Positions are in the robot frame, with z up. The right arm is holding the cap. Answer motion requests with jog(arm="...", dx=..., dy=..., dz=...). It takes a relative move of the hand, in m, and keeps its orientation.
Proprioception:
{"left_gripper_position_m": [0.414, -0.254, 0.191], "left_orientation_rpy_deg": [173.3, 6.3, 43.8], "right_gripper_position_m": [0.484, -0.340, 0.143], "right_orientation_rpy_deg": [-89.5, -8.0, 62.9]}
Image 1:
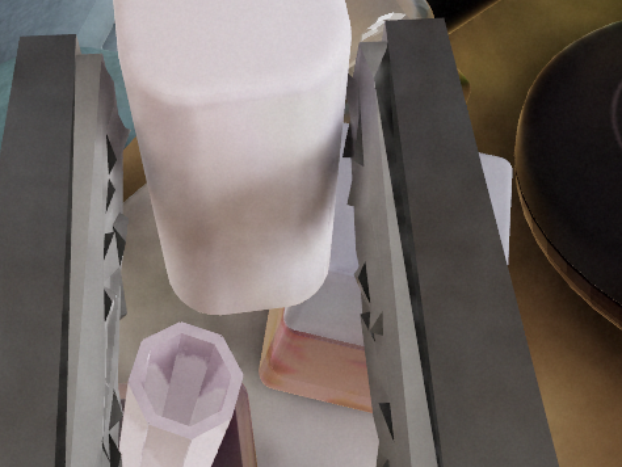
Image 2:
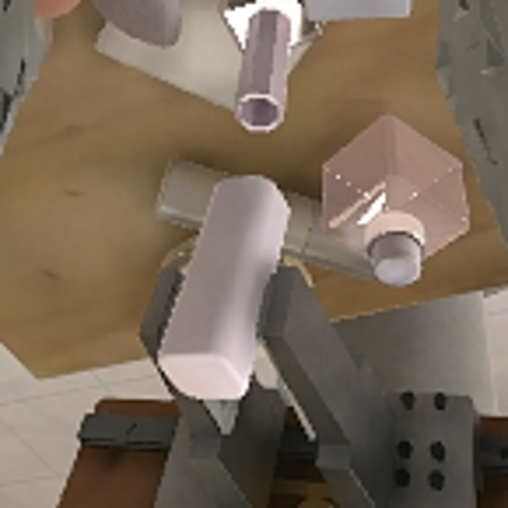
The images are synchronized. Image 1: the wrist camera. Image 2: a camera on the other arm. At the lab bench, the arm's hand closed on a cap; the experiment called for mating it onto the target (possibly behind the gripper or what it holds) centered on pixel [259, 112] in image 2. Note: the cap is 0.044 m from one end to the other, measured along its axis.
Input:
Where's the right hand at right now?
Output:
[0.484, -0.340, 0.143]
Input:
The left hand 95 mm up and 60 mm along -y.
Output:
jog(arm="left", dx=0.000, dy=-0.060, dz=0.095)
